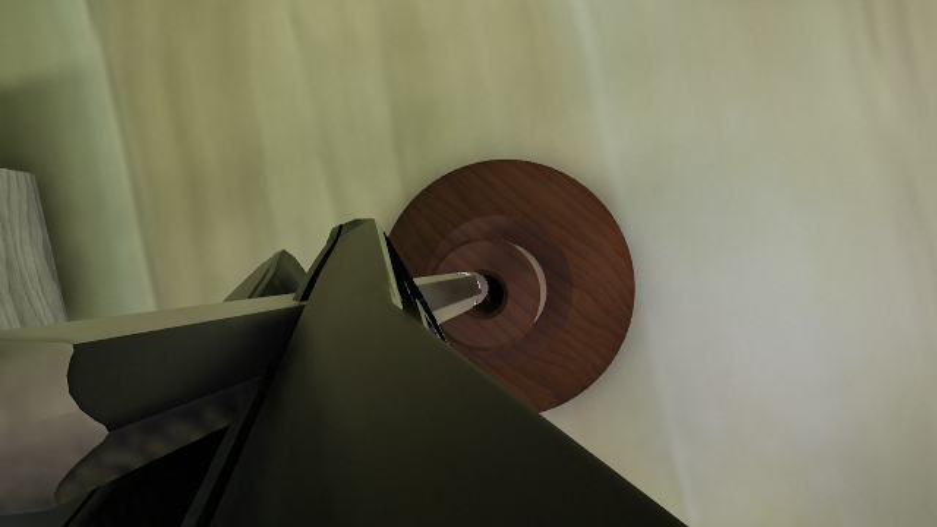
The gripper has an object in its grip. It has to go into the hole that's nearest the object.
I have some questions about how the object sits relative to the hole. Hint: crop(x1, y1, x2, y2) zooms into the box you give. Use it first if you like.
crop(420, 210, 570, 360)
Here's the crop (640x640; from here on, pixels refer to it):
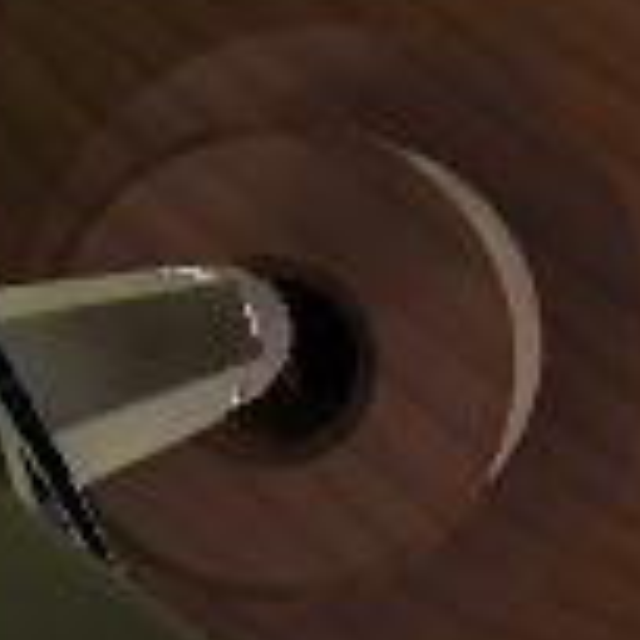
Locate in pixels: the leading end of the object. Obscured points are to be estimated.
(229, 332)
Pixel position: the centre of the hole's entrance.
(270, 361)
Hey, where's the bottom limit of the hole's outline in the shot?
(270, 457)
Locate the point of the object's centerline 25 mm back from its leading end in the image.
(170, 349)
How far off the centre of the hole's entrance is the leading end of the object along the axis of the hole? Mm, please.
Can't tell exactly from nearly end-on: probably 0 to 19 mm. A look from the side would settle it.
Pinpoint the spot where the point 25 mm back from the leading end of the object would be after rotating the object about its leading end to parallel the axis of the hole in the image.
(168, 345)
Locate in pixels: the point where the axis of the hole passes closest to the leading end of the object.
(268, 361)
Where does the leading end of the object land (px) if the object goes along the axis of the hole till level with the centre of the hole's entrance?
(231, 332)
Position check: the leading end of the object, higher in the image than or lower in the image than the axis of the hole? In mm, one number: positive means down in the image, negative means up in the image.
-1.5
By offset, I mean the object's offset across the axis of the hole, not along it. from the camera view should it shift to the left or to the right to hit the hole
to the right
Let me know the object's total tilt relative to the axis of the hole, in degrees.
0
